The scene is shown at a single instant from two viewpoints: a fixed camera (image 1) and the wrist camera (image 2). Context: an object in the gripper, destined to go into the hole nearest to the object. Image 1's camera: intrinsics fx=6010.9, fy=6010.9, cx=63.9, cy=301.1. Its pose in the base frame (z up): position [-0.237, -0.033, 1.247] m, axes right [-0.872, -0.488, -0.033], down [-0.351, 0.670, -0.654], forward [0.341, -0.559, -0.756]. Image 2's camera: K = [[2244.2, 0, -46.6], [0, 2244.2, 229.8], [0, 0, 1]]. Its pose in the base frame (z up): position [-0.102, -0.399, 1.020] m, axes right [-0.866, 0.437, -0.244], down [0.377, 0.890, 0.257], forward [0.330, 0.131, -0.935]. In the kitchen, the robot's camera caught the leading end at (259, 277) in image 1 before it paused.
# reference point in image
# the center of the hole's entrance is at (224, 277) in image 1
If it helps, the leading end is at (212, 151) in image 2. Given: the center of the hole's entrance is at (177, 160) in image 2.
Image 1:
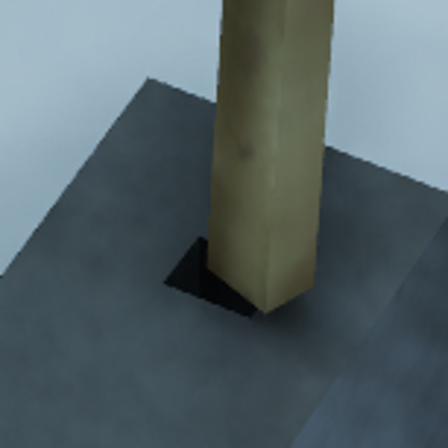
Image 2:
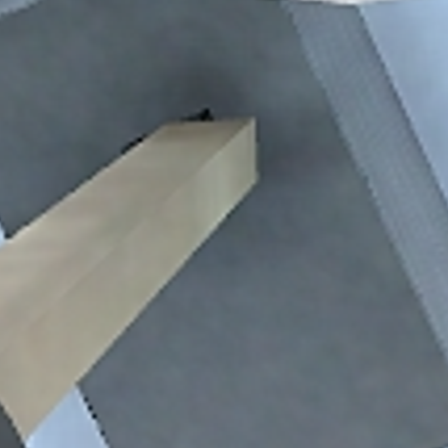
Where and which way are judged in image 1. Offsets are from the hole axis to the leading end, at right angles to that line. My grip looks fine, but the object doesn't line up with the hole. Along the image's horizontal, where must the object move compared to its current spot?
To the left of it.
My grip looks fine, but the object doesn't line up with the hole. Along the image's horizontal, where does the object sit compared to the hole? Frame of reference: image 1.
To the right of it.
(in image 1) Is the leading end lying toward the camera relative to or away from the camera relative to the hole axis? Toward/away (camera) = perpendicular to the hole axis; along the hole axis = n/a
toward
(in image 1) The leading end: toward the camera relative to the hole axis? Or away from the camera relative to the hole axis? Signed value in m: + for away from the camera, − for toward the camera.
-0.002
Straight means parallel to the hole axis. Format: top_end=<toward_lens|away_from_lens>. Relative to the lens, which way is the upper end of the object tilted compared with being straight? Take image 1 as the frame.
top_end=away_from_lens
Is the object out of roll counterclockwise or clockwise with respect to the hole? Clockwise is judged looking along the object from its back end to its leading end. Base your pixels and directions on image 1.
clockwise
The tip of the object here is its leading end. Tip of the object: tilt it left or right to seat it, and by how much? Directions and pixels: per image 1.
Right by 3°
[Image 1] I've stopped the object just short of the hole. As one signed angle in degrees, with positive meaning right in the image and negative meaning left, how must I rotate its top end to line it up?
-3°
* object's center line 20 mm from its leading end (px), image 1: (269, 127)
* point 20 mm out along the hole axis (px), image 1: (221, 137)
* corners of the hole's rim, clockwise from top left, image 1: (197, 235), (286, 270), (252, 319), (162, 283)
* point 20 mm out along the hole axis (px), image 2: (144, 212)
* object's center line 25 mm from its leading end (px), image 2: (165, 192)
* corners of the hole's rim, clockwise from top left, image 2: (117, 148), (208, 108), (239, 173), (148, 212)
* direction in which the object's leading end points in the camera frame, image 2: [0.27, -0.17, 0.95]
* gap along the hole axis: 0.002 m
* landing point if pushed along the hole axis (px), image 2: (215, 146)
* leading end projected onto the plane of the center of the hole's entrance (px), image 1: (259, 292)
